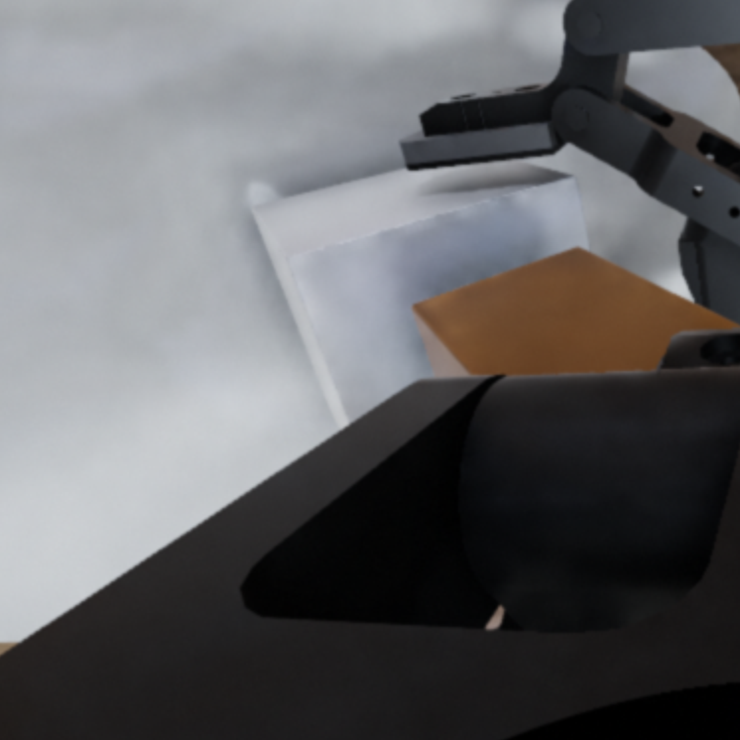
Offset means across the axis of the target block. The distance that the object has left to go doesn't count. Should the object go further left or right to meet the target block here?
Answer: left

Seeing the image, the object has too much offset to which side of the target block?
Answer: The right

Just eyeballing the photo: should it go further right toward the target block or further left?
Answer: It should go further left.

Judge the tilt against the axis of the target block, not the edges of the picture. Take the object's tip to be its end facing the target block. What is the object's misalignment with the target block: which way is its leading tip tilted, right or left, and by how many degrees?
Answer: Right, 2 degrees

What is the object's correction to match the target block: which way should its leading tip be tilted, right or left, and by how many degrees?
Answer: Left, 2 degrees

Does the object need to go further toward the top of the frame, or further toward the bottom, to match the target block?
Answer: Further toward the top
